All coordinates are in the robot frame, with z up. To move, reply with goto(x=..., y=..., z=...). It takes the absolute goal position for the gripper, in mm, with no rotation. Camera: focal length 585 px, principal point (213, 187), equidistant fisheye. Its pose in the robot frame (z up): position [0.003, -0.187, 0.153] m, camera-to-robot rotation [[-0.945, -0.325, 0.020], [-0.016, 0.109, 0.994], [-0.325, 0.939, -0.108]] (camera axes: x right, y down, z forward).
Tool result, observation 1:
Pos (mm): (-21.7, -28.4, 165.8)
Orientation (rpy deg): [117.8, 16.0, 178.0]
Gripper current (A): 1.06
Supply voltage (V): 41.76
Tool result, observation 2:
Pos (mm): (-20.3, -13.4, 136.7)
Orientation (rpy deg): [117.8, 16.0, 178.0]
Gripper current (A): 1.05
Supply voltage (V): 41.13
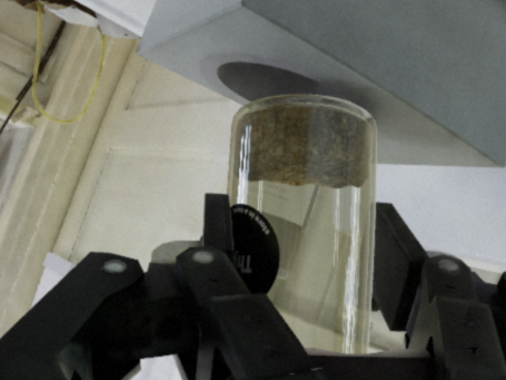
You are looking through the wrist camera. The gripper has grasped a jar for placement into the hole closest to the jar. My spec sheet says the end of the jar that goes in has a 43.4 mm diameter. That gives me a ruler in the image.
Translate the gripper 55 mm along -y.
goto(x=-20.3, y=-68.4, z=136.7)
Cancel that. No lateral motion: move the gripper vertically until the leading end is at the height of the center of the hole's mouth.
goto(x=-20.3, y=-13.4, z=130.2)
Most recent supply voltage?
41.13 V
